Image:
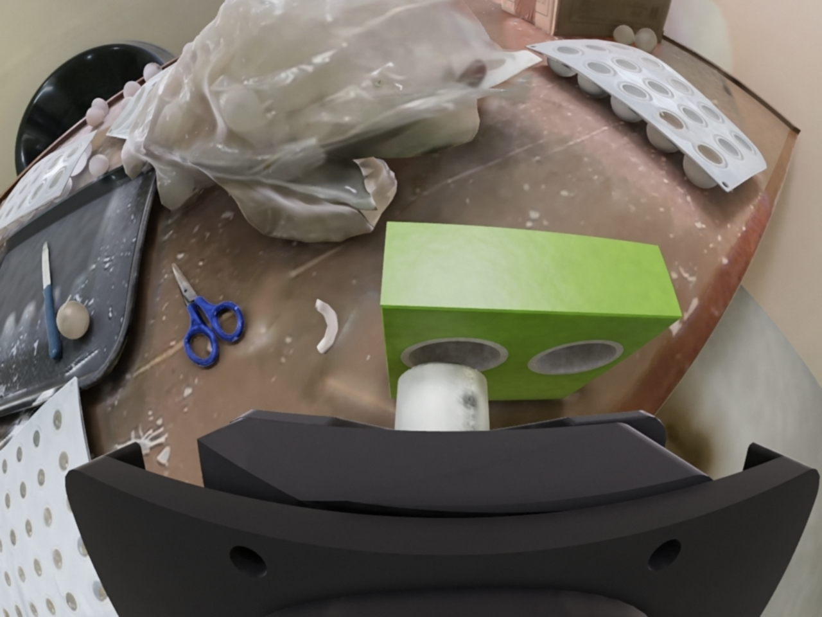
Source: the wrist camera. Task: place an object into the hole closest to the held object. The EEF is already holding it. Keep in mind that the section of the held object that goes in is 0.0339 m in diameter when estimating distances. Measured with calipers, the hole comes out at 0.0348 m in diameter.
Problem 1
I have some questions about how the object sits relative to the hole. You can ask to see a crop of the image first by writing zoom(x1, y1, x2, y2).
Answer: zoom(320, 250, 520, 450)
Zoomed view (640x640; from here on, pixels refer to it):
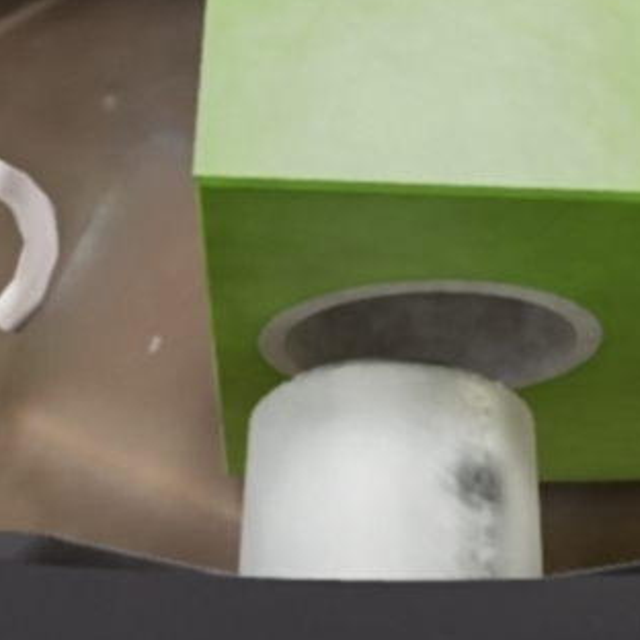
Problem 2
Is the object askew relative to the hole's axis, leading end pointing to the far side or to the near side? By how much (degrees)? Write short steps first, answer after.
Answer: Leading end at (391, 420)
10 mm back along its center line: (391, 497)
If it were straight, that would be at (391, 501)
The difference has a component of 3.2 px to the near side
At about 1.79 px/mm, that's 3.2 / 1.79 = 1.8 mm
Its rear end leans asin(1.8 / 10) = 10° that way, so its leading end points to the far side
Answer: Far side, 10°
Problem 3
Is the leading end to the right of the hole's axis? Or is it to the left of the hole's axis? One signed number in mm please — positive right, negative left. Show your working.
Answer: Leading end at (391, 420), hole at (430, 347)
Gap along the axis ≈ 7.2 mm
Pushed straight in, it lands at (391, 363)
Its miss has a component of 39.0 px left
Scale that way ≈ 8.31 px/mm
Offset = 39.0 / 8.31 = 4.7 mm
Answer: -4.7
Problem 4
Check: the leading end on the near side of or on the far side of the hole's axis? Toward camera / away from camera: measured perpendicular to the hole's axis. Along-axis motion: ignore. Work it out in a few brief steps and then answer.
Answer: Leading end at (391, 420), hole at (430, 347)
Gap along the axis ≈ 7.2 mm
Pushed straight in, it lands at (391, 363)
Its miss has a component of 15.2 px to the far side
Scale that way ≈ 2.75 px/mm
Offset = 15.2 / 2.75 = 5.5 mm
Answer: Far side
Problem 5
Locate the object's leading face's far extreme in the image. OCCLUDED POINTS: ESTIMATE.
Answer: (393, 476)
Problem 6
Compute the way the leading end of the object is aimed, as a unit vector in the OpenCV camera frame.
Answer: [0.05, -0.79, 0.61]
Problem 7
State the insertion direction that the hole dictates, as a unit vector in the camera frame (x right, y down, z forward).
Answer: [0.03, -0.89, 0.46]
